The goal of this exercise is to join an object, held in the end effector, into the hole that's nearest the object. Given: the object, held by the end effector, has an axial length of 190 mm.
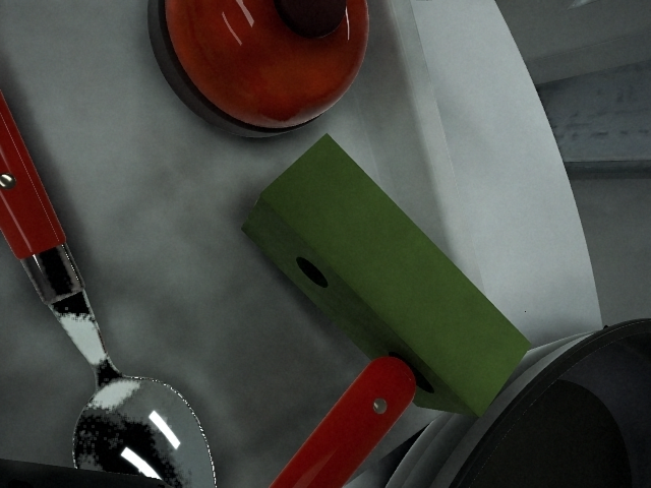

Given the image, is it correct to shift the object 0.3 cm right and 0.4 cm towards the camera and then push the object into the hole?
No. That move goes the wrong way. Move the object 0.3 cm right and 0.4 cm away from the camera. Then guide it straight in.
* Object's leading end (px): (405, 364)
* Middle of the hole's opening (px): (411, 372)
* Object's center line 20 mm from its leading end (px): (365, 413)
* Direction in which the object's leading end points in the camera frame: [0.66, -0.66, 0.36]
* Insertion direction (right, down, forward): [0.65, -0.67, 0.35]
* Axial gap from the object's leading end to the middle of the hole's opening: 0.0 cm
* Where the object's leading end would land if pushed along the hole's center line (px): (405, 363)
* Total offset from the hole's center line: 0.5 cm
